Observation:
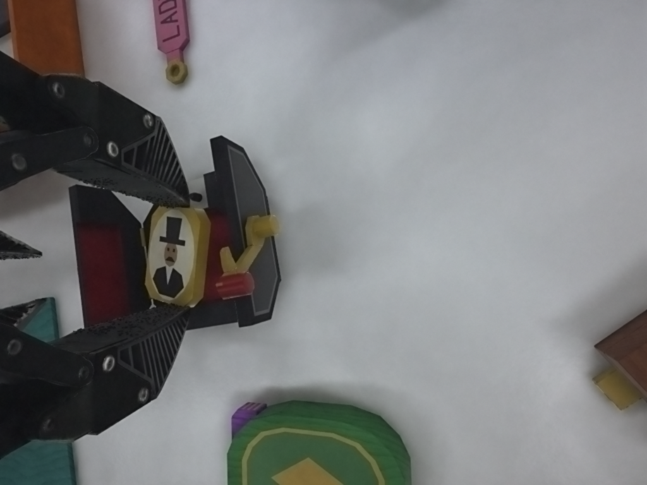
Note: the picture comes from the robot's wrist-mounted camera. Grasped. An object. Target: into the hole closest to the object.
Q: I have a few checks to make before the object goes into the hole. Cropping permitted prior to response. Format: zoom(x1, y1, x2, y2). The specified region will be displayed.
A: zoom(90, 140, 280, 330)
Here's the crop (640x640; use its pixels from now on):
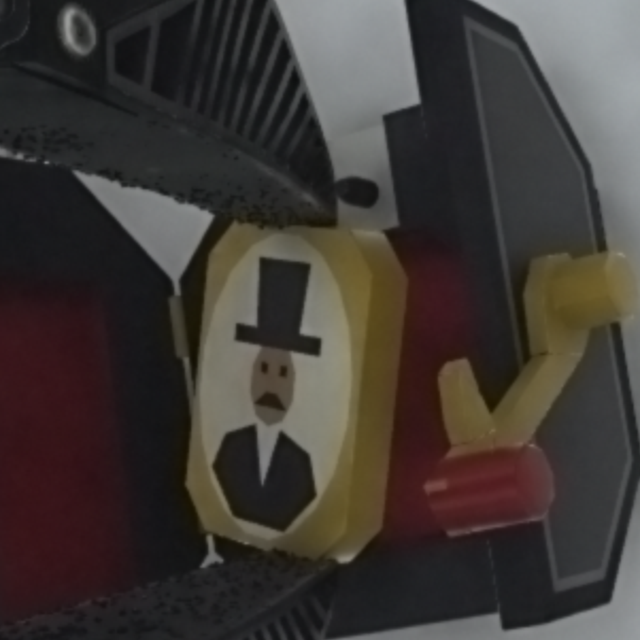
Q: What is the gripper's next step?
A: Tilt the object's back end 14 deg toward the camera, pivoting on its leading end. Turn it 19 deg counterclockwise, as seen from its back end. Move the object 1.3 mm down in the image and 1.7 mm away from the camera. Then slide it straight in.
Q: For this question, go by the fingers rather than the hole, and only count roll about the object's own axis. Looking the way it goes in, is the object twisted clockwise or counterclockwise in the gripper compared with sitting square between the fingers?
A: It's twisted clockwise in the gripper.
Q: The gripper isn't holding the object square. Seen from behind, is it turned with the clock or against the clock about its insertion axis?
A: It's turned with the clock.
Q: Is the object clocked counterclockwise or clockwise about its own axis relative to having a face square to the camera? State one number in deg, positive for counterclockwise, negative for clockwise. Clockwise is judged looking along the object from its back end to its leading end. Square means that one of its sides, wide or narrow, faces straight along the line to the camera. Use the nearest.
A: -7
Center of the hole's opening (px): (379, 395)
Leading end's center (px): (312, 386)
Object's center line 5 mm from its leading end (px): (283, 386)
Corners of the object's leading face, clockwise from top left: (251, 219), (415, 236), (379, 570), (220, 520)
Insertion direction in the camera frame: [0.32, 0.04, 0.94]
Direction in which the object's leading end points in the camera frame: [0.54, 0.03, 0.84]
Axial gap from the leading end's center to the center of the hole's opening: 18.9 mm
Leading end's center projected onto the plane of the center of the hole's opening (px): (388, 387)
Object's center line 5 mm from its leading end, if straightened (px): (290, 385)
